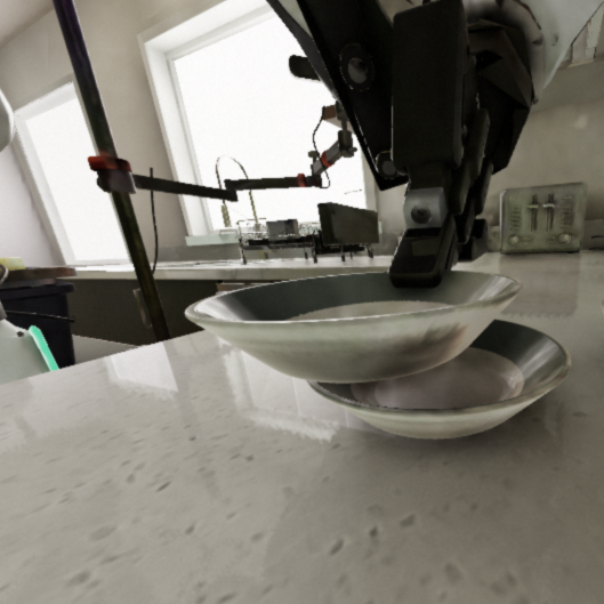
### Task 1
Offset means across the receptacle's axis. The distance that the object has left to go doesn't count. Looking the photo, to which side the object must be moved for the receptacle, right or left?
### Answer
Right
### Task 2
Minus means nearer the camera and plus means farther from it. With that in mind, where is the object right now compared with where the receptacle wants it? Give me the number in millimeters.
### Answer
-10.8 mm
